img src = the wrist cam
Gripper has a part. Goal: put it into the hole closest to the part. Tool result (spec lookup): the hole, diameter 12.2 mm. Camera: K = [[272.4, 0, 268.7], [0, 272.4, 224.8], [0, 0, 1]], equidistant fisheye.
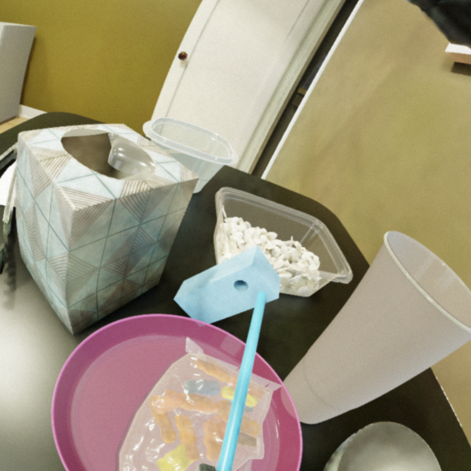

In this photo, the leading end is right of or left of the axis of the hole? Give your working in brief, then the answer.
Leading end at (262, 293), hole at (241, 285)
Gap along the axis ≈ 11.5 mm
Pushed straight in, it lands at (263, 284)
Its miss has a component of 22.1 px right
Scale that way ≈ 1.22 px/mm
Offset = 22.1 / 1.22 = 18.1 mm
Answer: right

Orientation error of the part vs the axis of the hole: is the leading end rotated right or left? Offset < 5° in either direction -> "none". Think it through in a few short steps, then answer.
Leading end at (262, 293)
50 mm back along its center line: (251, 345)
If it were straight, that would be at (253, 343)
The difference has a component of 1.4 px left
At about 1.55 px/mm, that's 1.4 / 1.55 = 0.9 mm
Its back end leans asin(0.9 / 50) = 1° that way, so its leading end points right
Answer: none

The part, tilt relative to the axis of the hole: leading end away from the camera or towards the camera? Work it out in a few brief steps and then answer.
If it were straight, the part would be seen about 41° from end-on
It's seen about 44° from end-on
Its back end leans 44 - 41 = 3° away from the camera, so its leading end points towards the camera
Answer: towards

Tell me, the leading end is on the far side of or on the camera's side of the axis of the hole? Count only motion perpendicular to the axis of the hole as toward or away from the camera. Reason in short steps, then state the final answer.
Leading end at (262, 293), hole at (241, 285)
Gap along the axis ≈ 11.5 mm
Pushed straight in, it lands at (263, 284)
Its miss has a component of 6.3 px towards the camera
Scale that way ≈ 0.93 px/mm
Offset = 6.3 / 0.93 = 6.8 mm
Answer: camera's side
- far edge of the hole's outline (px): (239, 291)
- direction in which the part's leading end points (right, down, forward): [0.12, -0.48, 0.87]
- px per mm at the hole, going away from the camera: 0.9
